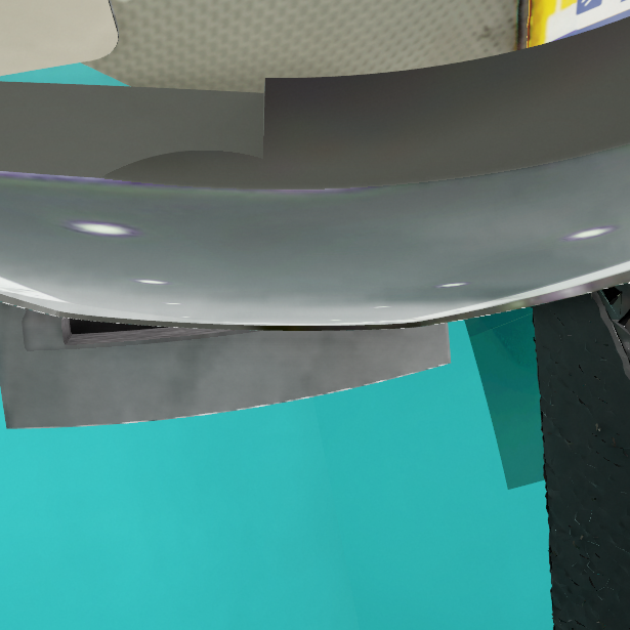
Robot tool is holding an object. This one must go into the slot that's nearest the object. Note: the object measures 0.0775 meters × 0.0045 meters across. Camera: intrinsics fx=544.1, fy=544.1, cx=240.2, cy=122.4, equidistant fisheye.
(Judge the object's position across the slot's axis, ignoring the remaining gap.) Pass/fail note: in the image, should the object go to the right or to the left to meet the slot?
To the right
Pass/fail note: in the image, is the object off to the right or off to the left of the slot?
Off to the left
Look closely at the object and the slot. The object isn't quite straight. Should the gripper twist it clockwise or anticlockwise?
anticlockwise
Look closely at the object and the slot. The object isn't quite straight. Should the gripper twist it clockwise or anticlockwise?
anticlockwise
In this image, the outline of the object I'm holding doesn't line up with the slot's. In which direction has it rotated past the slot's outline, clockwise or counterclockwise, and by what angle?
Clockwise, 9°.
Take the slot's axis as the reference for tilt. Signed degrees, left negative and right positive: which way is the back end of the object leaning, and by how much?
-10°
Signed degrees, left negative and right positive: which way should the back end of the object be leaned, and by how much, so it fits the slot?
+10°
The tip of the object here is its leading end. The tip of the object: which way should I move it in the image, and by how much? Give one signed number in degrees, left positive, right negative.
10°
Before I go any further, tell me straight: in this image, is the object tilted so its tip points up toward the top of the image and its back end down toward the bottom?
No
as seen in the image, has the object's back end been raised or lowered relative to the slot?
it's been raised.
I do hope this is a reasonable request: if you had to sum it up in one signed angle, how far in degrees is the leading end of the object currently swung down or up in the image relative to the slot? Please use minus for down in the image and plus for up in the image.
-9°
